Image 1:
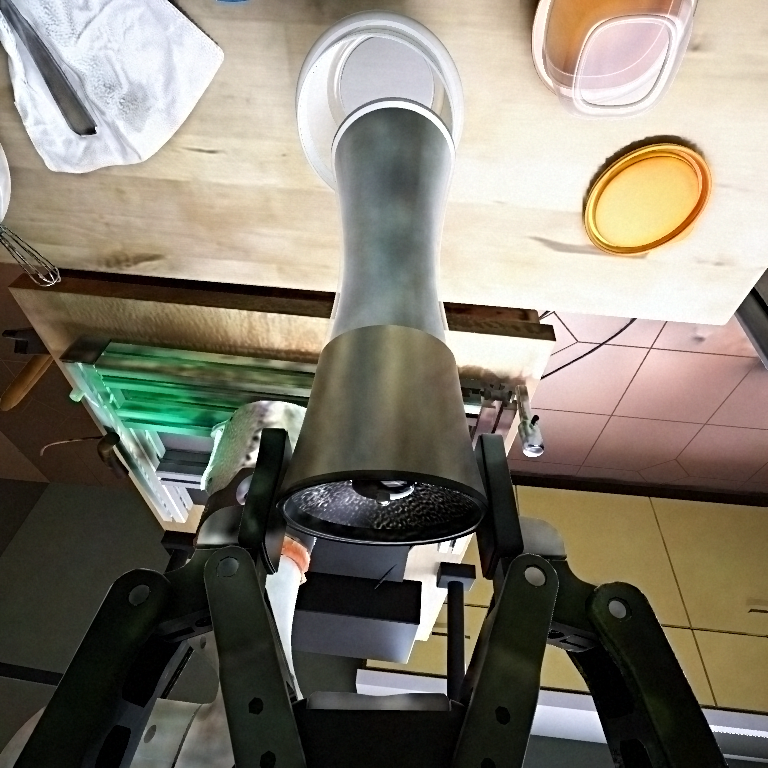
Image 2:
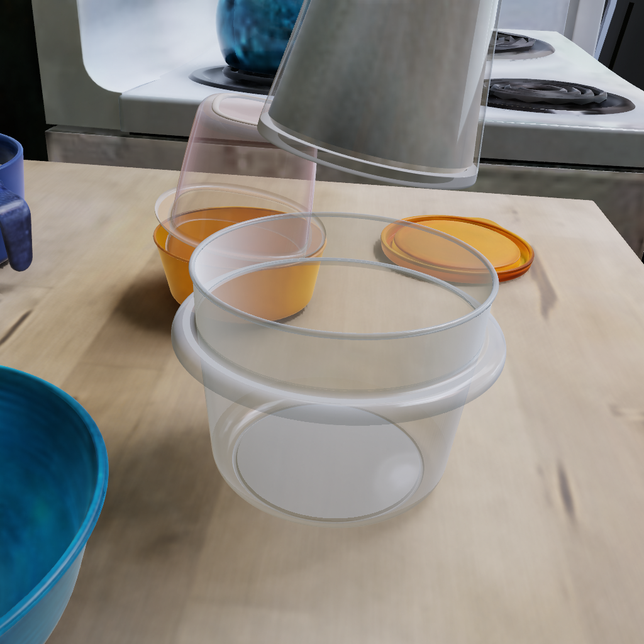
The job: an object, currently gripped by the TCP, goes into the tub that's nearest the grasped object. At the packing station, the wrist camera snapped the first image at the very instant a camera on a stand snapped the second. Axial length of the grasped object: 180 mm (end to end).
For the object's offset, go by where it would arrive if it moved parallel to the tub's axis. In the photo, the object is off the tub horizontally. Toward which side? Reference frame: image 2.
The right side
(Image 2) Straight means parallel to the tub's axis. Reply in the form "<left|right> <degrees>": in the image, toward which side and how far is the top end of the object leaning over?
right 9.7
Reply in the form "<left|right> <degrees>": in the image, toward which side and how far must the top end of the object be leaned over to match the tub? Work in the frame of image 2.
left 9.7
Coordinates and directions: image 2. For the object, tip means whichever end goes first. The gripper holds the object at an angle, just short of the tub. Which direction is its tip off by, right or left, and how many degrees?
Left, 9.7 degrees
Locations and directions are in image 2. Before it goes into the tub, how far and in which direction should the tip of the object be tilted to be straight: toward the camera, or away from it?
4.3° away from the camera
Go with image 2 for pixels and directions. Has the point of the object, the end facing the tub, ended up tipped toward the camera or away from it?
Toward the camera
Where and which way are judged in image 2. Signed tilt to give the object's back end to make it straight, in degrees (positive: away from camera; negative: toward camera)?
-4.3°
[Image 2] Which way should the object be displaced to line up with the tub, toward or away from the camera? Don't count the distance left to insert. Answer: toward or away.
toward
